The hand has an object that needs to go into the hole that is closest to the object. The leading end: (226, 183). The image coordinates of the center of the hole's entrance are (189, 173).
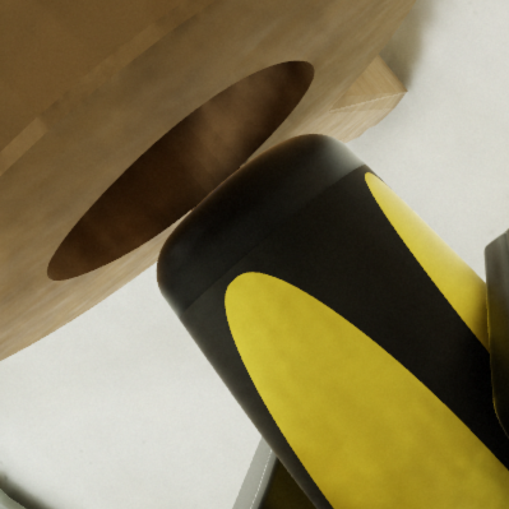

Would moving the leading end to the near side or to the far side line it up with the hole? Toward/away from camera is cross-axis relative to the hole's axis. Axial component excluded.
Near side
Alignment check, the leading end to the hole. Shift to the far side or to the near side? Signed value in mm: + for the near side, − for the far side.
6.8
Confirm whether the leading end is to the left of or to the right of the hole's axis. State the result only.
Right
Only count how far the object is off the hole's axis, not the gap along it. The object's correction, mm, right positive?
-1.9 mm
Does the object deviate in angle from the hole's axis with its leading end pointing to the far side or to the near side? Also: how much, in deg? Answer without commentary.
Near side, 1 deg
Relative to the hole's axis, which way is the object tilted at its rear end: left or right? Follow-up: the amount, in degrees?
Left, 1 deg
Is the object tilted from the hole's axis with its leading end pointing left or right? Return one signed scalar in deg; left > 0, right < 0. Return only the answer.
-1
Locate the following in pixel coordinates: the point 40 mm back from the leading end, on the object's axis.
(476, 476)
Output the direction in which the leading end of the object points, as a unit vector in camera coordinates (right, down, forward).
[-0.64, -0.76, -0.15]
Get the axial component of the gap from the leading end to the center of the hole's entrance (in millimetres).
1.6 mm
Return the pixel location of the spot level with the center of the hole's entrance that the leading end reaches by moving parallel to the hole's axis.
(215, 171)
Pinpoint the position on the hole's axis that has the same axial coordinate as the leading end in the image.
(202, 187)
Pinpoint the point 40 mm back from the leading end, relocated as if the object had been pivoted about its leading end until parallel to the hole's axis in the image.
(481, 475)
